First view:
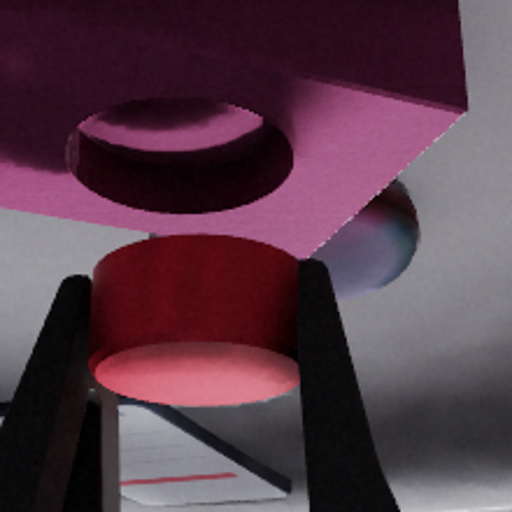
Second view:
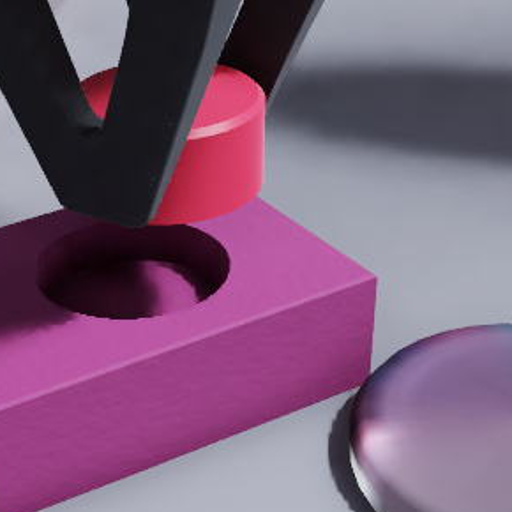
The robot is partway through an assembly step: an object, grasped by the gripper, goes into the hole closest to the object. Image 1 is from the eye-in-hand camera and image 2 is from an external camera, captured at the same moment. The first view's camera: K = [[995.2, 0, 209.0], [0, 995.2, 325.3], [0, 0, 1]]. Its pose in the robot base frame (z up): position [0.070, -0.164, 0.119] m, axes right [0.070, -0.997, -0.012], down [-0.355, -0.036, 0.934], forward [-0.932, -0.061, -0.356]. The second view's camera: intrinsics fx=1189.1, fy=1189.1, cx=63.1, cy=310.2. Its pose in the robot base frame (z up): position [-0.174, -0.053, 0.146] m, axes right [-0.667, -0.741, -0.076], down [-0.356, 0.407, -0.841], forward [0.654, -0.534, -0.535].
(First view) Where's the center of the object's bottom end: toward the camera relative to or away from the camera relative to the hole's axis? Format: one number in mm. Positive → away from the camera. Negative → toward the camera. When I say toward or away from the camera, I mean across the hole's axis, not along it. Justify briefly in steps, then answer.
The first view: leading end at (199, 281), hole at (179, 161)
The second view: leading end at (165, 179), hole at (131, 265)
Let g be the gap along the axis, d the offset away from the first view's camera, and s the offset to the right in the first view
s ≈ 3.2 mm
In the first view it looks 16.3 mm out along the axis: 0.86 g + 0.5 d - 0.01 s = 16.3
In the second view it looks 13.0 mm out along the axis: 0.86 g - 0.35 d + 0.36 s = 13.0
Solving: g = 15.9 mm, d = 5.3 mm
Final answer: 5.3
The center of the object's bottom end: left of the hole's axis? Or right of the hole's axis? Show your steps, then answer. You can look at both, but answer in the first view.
Leading end at (199, 281), hole at (179, 161)
Gap along the axis ≈ 15.9 mm
Pushed straight in, it lands at (201, 180)
Its miss has a component of 22.2 px right
Scale that way ≈ 7.0 px/mm
Offset = 22.2 / 7.0 = 3.2 mm
Final answer: right
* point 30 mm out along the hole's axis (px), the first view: (174, 364)
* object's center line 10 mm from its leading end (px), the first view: (199, 348)
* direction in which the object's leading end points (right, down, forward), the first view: [0.00, -0.93, 0.36]
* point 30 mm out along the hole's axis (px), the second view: (122, 92)
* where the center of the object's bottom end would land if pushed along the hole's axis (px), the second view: (168, 267)
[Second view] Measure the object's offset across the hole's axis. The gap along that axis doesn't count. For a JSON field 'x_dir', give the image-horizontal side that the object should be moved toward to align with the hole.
left
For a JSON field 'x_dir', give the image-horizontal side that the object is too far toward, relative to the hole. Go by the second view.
right
